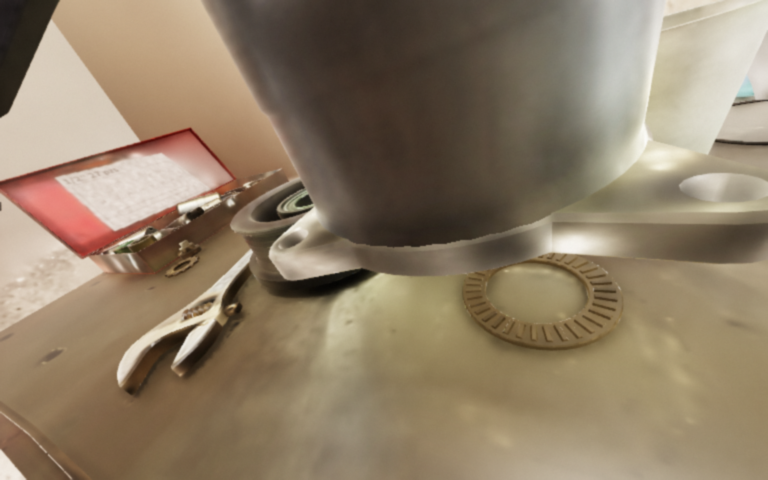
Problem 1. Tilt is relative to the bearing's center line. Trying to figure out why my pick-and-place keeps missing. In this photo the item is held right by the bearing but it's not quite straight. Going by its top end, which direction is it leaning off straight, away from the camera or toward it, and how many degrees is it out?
Toward the camera, 3°

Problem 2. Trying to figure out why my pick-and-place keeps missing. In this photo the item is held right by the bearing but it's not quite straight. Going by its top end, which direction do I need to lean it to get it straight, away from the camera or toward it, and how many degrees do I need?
Away from the camera, 3°

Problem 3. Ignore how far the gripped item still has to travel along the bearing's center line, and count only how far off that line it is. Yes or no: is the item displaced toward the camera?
No

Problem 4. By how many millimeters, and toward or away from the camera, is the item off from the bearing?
5 mm away from the camera.

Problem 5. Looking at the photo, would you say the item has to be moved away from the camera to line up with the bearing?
No

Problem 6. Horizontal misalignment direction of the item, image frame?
left

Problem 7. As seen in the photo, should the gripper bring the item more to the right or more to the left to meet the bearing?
It should bring it more to the right.

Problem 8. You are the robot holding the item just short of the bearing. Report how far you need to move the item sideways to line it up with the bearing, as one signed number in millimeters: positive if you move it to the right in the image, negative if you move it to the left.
+25 mm
